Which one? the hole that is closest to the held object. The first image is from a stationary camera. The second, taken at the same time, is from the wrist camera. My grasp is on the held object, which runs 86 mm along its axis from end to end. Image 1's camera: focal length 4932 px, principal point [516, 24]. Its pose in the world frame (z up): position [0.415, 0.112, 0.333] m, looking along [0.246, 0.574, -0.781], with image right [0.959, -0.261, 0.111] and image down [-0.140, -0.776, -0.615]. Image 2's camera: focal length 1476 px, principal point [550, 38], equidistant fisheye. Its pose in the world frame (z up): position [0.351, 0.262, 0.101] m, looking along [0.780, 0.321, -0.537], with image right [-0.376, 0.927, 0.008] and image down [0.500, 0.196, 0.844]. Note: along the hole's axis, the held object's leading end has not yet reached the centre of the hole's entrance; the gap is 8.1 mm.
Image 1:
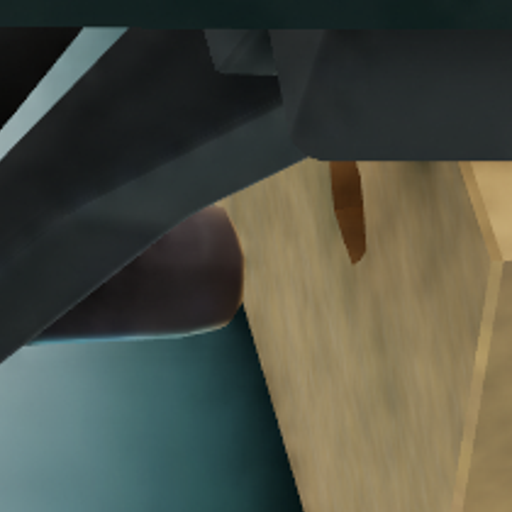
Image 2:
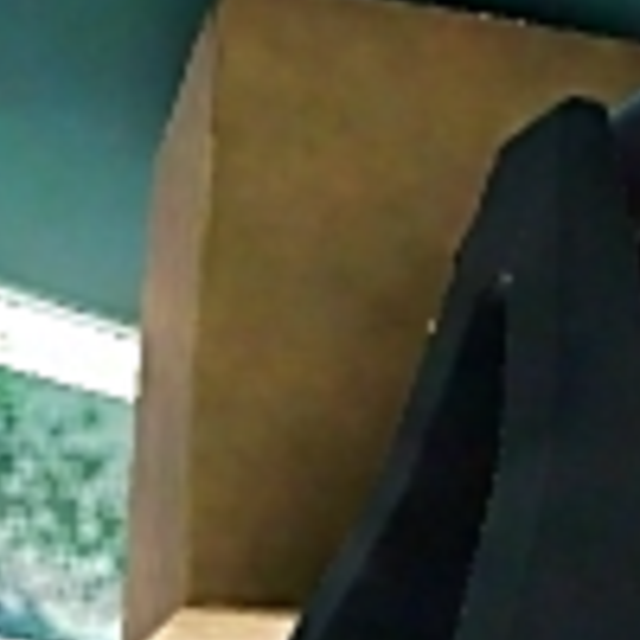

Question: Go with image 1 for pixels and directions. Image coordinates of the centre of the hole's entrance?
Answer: [347, 193]

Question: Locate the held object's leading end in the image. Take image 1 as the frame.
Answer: [234, 267]

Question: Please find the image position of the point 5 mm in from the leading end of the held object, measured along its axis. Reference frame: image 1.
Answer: [167, 270]

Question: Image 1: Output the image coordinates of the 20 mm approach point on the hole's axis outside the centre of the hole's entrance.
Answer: [75, 235]

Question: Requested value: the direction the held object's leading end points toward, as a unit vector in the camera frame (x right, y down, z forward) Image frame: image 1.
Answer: [0.95, -0.03, 0.32]

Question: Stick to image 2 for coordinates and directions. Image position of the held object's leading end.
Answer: [491, 265]

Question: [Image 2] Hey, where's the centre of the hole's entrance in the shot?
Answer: [471, 347]

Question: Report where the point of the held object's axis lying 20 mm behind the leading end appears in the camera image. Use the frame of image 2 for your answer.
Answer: [574, 211]

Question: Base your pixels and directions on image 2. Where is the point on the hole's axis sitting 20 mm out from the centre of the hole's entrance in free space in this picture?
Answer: [542, 278]

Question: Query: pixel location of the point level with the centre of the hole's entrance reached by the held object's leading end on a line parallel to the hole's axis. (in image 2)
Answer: [465, 293]

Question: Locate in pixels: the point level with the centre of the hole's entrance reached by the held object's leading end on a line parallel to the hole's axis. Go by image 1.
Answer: [342, 250]

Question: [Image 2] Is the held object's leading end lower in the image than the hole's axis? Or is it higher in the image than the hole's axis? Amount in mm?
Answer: higher, 6.0 mm

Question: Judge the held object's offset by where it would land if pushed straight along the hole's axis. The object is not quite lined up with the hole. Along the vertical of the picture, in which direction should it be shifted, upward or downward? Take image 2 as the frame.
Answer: Downward

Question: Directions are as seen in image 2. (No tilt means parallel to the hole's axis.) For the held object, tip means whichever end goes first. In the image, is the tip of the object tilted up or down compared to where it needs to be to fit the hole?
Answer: up

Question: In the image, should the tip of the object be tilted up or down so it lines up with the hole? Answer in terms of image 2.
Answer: down

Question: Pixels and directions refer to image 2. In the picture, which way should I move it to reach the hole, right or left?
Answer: right

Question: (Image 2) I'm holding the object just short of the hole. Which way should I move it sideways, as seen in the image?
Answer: Right.

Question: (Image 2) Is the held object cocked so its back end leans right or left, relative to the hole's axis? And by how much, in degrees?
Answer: right, 2°
